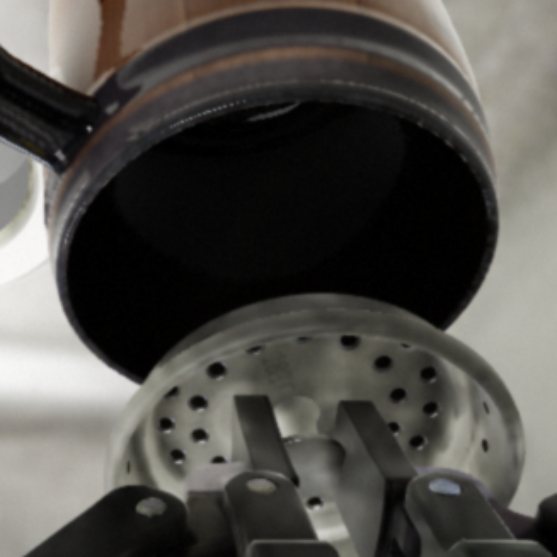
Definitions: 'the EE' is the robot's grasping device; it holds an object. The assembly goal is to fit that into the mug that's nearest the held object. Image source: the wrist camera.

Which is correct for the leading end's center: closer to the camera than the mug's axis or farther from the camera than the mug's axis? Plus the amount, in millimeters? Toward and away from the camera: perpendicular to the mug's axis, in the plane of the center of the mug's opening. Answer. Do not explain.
farther, 32 mm

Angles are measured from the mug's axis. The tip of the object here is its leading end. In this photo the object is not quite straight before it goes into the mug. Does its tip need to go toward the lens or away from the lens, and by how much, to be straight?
Toward the lens, 15.7°

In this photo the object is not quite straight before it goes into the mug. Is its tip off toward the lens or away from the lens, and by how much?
Away from the lens, 15.7°

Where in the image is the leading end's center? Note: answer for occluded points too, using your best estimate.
(296, 413)

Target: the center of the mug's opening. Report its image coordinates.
(275, 284)

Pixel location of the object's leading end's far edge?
(311, 507)

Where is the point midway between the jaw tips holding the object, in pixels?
(297, 440)

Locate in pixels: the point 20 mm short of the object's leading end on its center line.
(307, 479)

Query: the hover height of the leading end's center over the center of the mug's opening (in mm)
10 mm

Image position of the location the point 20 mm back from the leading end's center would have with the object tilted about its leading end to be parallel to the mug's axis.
(309, 494)

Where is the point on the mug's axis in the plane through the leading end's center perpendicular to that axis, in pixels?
(281, 326)
